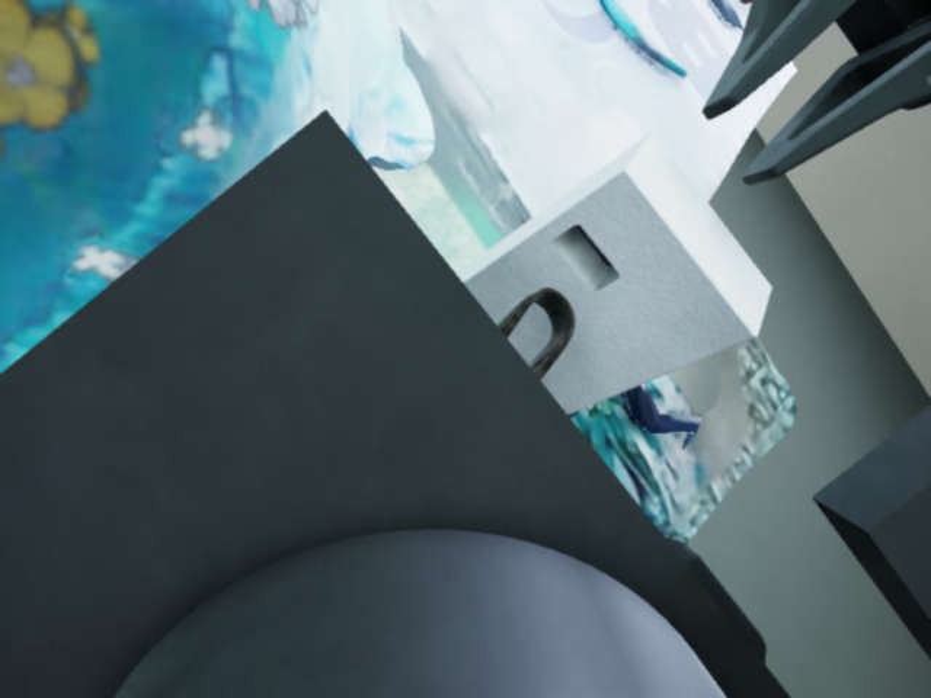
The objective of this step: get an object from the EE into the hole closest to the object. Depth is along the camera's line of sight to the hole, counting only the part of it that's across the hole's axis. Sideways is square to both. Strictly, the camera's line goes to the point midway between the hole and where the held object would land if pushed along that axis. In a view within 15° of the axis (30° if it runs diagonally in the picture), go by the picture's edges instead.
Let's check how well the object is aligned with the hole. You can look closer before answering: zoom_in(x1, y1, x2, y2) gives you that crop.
zoom_in(450, 160, 670, 380)
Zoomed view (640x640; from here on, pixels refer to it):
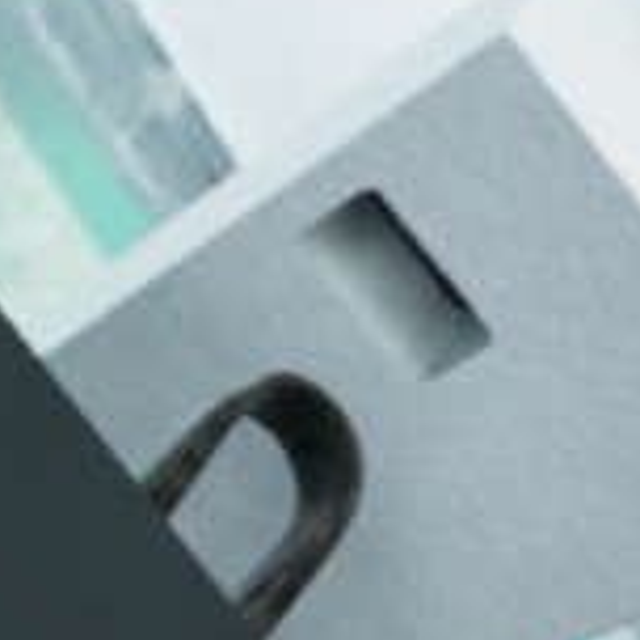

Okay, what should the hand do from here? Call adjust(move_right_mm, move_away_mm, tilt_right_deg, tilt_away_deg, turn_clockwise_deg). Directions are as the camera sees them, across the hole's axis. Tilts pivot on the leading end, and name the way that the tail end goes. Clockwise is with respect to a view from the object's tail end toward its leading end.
adjust(-0.6, -0.6, 5, -5, -2)

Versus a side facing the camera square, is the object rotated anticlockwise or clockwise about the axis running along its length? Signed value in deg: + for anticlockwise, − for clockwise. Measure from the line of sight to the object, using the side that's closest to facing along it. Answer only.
-17.5
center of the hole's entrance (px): (394, 288)
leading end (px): (313, 419)
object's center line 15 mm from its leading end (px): (238, 506)
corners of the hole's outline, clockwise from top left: (292, 237), (371, 183), (499, 341), (416, 388)
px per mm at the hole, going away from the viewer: 8.0
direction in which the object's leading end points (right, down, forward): [0.54, -0.57, 0.62]
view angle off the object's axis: 44.3°
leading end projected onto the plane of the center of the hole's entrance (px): (396, 296)
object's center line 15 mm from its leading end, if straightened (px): (254, 506)
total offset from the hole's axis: 0.8 mm
